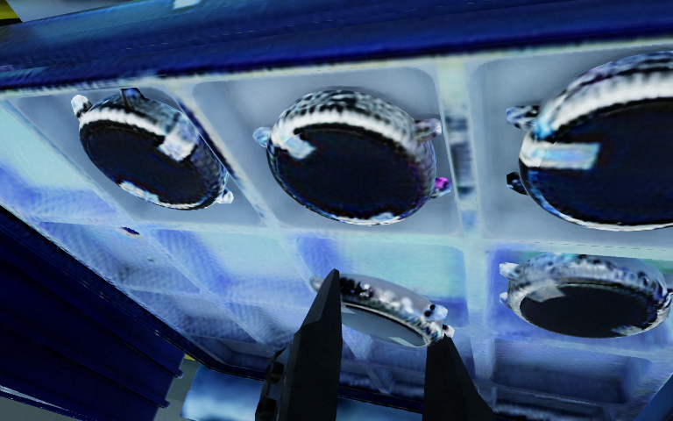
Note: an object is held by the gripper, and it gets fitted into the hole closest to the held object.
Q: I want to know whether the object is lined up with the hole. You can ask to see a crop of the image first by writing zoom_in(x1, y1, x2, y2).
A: zoom_in(190, 91, 520, 421)
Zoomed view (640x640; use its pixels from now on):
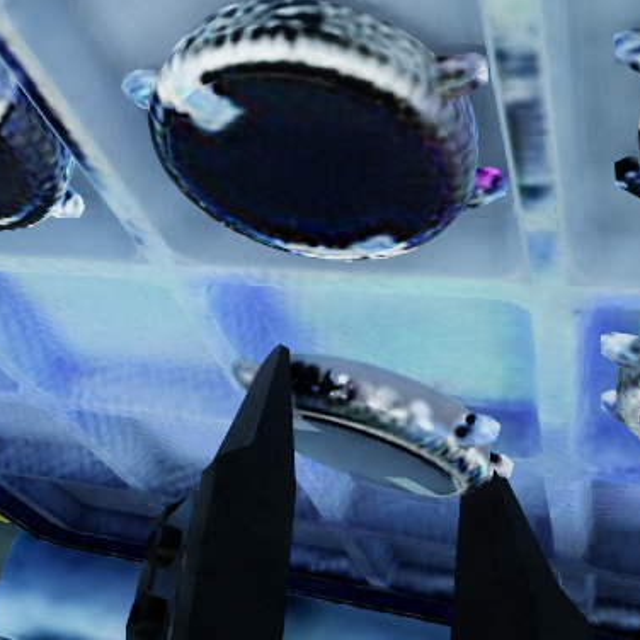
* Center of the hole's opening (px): (381, 379)
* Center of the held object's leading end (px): (377, 394)
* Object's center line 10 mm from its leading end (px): (361, 445)
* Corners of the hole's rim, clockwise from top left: (189, 279), (532, 304), (545, 463), (281, 428)
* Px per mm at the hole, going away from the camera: 2.3
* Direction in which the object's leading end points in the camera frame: [0.34, -0.85, 0.41]
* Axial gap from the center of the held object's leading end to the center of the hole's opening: 3.7 mm
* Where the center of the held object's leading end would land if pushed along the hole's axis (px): (381, 377)
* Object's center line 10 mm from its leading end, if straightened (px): (367, 444)
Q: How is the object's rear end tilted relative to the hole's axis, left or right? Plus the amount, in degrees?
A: Left, 6°
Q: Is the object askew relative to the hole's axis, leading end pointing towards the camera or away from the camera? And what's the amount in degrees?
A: Towards, 8°
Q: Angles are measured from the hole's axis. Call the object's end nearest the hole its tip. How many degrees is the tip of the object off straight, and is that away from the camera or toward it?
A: 8°, toward the camera
